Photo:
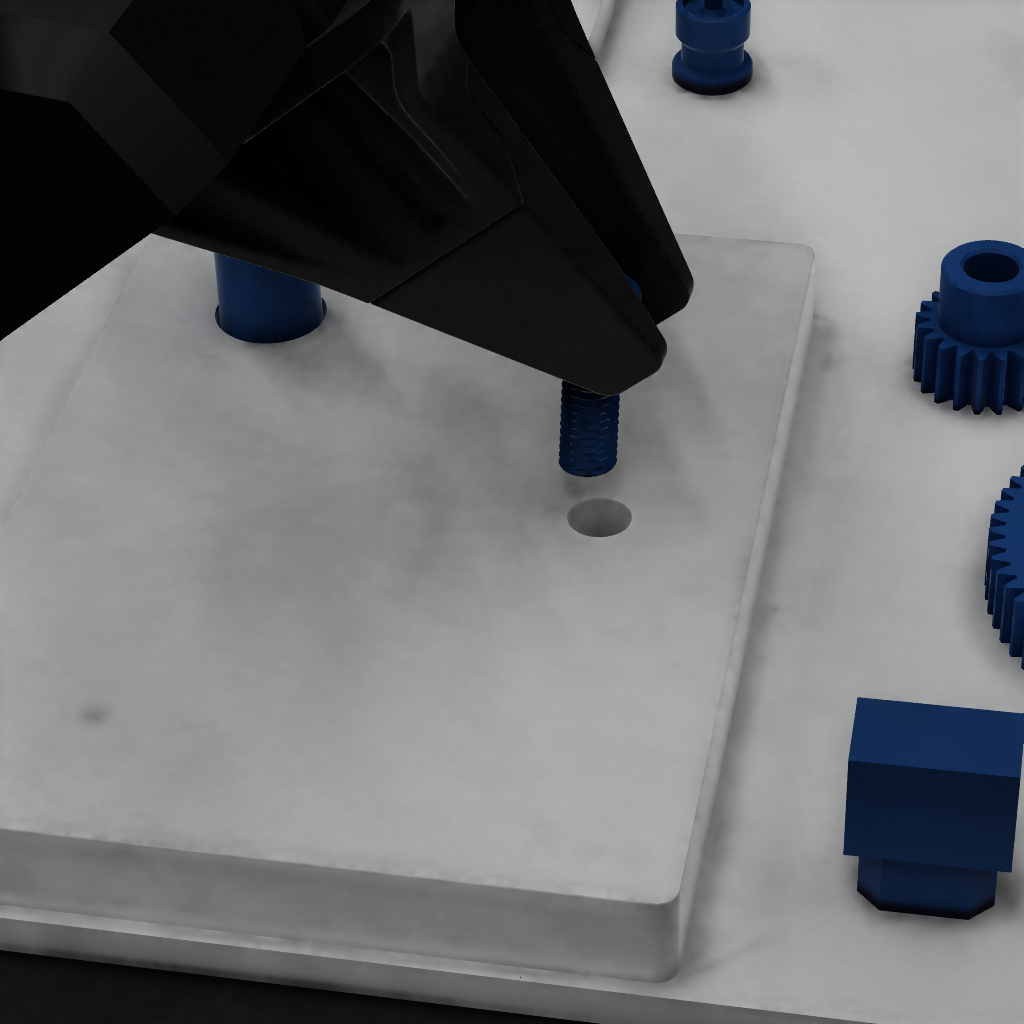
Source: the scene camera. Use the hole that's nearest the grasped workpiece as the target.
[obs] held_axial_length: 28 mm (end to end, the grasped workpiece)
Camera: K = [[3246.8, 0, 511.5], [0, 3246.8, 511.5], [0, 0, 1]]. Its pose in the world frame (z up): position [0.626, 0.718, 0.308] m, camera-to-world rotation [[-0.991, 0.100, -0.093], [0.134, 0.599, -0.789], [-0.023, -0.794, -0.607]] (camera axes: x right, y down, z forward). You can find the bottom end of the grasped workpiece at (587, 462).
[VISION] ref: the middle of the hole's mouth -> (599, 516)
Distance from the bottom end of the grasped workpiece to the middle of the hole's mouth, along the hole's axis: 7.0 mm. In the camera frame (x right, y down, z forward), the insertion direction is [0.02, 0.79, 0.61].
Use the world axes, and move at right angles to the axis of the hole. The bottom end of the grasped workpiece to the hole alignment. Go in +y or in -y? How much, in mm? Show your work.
Move right ≈ 1.6 mm, along [-0.99, 0.15, 0.00]
Move away from the camera ≈ -3.4 mm, along [-0.15, -0.99, 0.00]
y: 1.6 × 0.15 + -3.4 × -0.99 = 3.6 mm
Final answer: 3.6 mm +y

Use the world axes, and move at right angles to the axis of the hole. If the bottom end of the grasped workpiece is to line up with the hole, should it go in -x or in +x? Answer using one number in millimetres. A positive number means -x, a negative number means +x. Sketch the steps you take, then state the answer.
Move right ≈ 1.6 mm, along [-0.99, 0.15, 0.00]
Move away from the camera ≈ -3.4 mm, along [-0.15, -0.99, 0.00]
x: 1.6 × -0.99 + -3.4 × -0.15 = -1.1 mm
Final answer: 1.1

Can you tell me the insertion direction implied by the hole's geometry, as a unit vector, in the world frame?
[0.00, 0.00, -1.00]

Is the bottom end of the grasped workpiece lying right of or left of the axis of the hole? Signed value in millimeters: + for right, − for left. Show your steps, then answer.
Leading end at (587, 462), hole at (599, 516)
Gap along the axis ≈ 7.0 mm
Pushed straight in, it lands at (588, 502)
Its miss has a component of 11.3 px left
Scale that way ≈ 7.08 px/mm
Offset = 11.3 / 7.08 = 1.6 mm
Final answer: -1.6

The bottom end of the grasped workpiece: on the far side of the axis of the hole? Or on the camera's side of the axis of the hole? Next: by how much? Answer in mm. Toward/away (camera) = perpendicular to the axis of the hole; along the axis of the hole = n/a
3.4 mm to the far side

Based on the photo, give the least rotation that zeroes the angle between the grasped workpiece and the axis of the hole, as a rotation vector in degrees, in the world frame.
[-2, 3, 0]

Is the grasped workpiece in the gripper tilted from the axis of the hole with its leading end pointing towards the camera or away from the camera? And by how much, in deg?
3 degrees towards

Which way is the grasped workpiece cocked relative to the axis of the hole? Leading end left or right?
left
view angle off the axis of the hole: 52 degrees
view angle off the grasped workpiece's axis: 56 degrees
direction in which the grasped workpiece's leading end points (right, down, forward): [-0.02, 0.82, 0.57]
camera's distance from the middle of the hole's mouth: 45.8 cm
